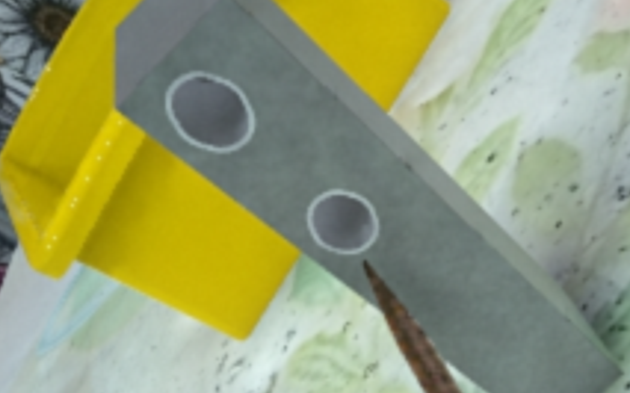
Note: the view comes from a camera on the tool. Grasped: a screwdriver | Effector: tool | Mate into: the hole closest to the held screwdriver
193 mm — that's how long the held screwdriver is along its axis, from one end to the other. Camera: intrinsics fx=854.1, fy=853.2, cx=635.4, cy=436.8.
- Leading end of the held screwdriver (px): [370, 270]
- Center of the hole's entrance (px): [343, 223]
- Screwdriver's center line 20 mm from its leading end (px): [412, 341]
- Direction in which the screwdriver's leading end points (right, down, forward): [-0.51, -0.69, 0.51]
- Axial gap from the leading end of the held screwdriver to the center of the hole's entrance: 4 mm
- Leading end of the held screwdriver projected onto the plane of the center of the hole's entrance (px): [366, 260]
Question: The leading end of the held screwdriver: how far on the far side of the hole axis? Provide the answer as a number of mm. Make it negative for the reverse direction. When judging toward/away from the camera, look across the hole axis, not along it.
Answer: 8
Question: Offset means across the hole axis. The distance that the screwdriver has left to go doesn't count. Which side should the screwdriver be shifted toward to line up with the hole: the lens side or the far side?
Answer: the lens side
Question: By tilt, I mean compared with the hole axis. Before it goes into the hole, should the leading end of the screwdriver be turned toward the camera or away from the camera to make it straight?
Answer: away
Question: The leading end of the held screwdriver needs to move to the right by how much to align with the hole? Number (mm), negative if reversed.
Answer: -1
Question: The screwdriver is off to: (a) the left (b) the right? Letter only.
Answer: b
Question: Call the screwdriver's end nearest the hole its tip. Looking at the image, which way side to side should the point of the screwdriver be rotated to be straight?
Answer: Right
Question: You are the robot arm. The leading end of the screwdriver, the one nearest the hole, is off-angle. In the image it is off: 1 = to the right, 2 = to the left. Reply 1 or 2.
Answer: 2
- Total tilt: 12°
